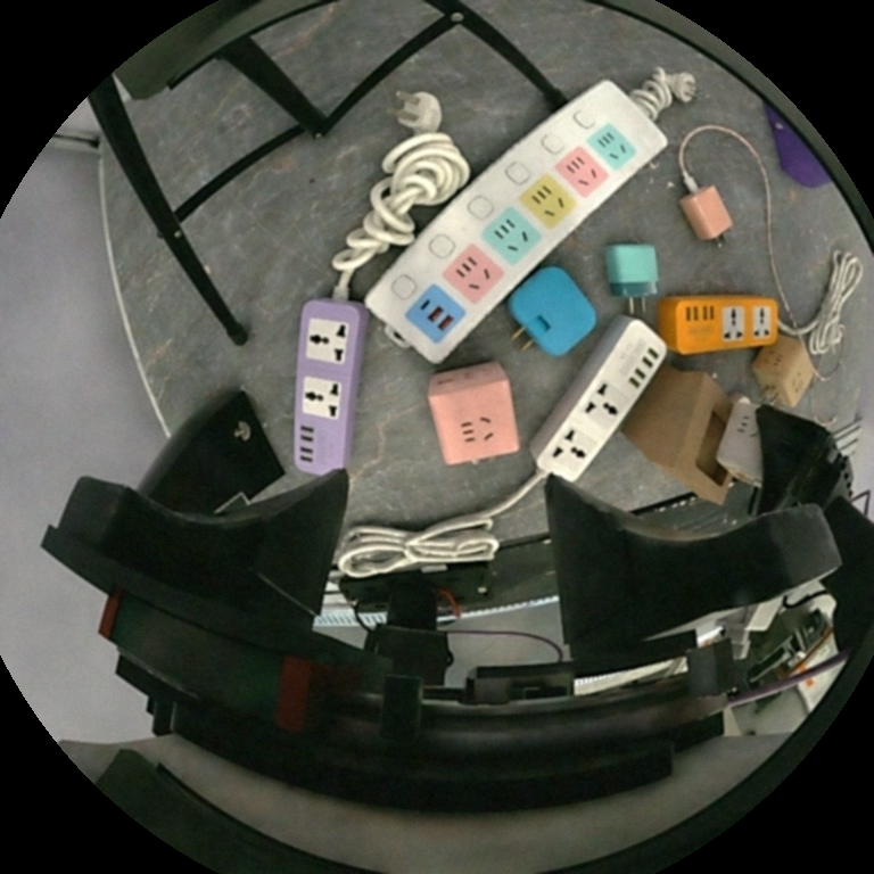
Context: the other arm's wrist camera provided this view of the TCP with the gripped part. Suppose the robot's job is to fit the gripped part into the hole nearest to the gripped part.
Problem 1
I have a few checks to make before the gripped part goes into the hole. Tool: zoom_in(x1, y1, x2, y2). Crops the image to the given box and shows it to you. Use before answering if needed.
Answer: zoom_in(660, 360, 810, 510)
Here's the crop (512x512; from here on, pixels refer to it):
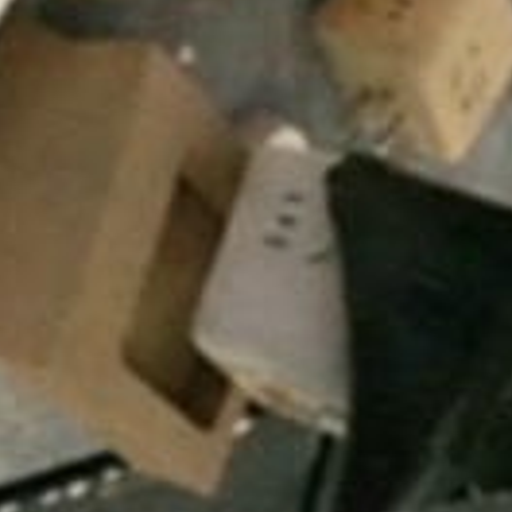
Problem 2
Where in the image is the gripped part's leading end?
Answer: (255, 275)
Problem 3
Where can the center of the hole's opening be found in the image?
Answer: (205, 295)
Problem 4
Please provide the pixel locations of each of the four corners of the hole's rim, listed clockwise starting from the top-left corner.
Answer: (187, 136), (278, 239), (211, 440), (114, 359)
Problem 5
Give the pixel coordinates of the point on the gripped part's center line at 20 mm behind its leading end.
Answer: (309, 290)
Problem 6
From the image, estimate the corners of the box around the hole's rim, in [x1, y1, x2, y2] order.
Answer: [114, 136, 278, 440]
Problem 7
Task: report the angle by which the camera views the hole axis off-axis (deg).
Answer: 57
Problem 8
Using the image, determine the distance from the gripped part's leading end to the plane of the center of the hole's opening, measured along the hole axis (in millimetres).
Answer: 4.3
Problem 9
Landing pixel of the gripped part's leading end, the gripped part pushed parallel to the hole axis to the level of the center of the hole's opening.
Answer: (244, 273)
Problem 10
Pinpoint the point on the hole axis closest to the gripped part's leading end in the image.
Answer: (216, 297)
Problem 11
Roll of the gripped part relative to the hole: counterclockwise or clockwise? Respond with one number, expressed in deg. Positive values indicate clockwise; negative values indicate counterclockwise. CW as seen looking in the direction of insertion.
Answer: -1
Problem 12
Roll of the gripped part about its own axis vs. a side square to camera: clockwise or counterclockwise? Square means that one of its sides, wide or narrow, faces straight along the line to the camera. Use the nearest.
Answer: Clockwise
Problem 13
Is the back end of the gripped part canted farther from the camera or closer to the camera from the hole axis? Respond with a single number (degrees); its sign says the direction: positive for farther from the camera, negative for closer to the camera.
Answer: -2
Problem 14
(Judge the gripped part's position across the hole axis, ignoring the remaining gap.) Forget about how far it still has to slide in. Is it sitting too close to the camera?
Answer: No
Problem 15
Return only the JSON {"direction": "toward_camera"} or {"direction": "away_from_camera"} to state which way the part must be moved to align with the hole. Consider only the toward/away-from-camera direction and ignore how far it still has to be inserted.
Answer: {"direction": "toward_camera"}
